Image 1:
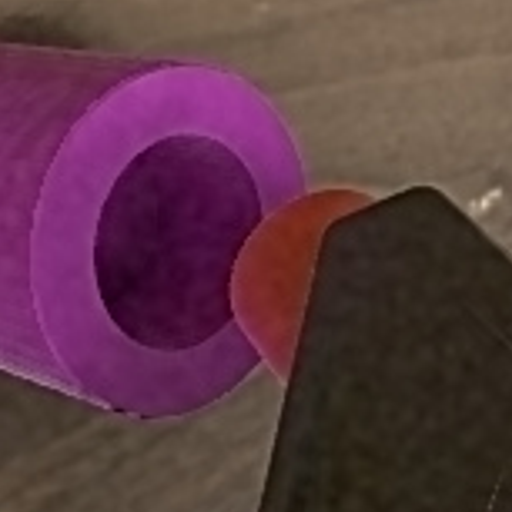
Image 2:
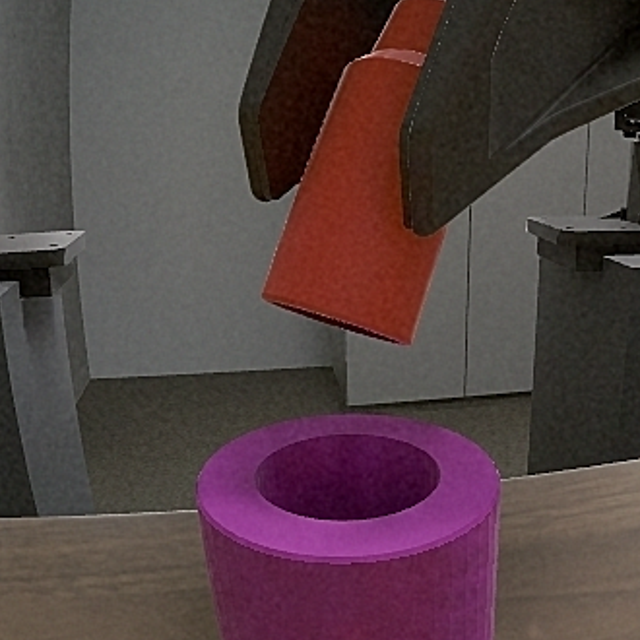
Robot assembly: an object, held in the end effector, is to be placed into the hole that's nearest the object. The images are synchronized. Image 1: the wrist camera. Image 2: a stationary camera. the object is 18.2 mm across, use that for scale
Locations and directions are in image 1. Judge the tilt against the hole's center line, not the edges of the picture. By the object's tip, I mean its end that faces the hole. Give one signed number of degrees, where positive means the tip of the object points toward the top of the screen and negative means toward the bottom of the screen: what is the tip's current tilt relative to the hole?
23.6

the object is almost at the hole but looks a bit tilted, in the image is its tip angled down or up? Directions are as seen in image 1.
its tip is angled up.

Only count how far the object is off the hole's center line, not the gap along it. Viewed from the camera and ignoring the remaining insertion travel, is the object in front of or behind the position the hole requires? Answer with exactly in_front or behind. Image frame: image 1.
behind

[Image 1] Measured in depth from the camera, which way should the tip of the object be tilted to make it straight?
Toward the camera

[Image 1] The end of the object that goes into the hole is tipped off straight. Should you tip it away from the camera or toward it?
toward
